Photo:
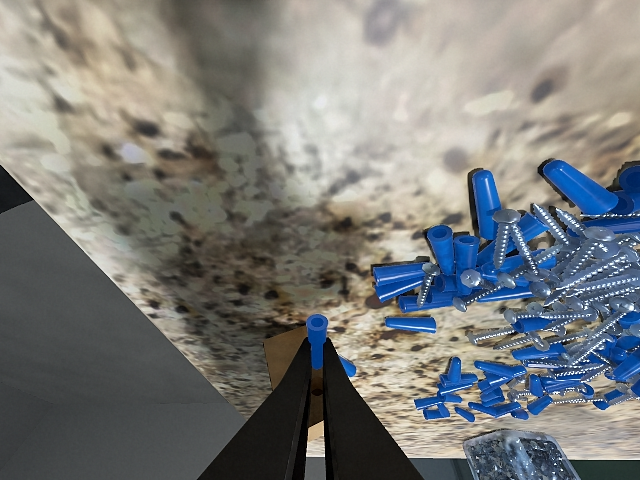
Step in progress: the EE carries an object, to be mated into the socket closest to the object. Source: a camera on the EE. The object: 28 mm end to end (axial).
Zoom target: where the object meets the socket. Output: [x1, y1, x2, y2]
[280, 310, 380, 410]
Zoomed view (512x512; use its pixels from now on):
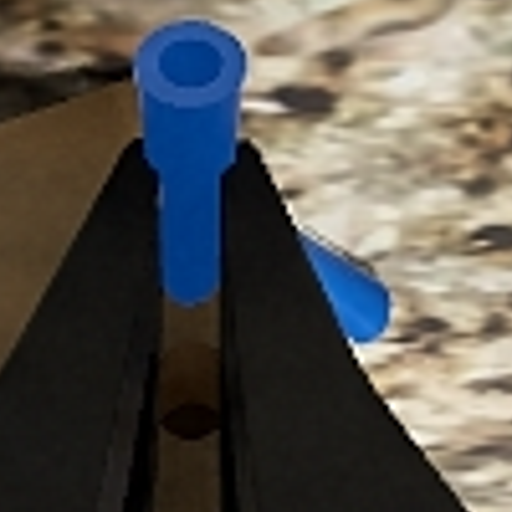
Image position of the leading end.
(190, 284)
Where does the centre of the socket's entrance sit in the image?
(192, 389)
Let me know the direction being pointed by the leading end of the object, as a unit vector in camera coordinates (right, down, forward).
[-0.01, 0.90, 0.43]
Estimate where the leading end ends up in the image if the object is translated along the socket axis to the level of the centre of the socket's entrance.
(189, 356)
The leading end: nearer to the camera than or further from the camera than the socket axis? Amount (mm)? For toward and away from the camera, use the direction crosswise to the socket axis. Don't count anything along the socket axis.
further, 3 mm
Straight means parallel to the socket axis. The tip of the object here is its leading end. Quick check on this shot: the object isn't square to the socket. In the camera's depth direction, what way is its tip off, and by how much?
Toward the camera, 12.2°
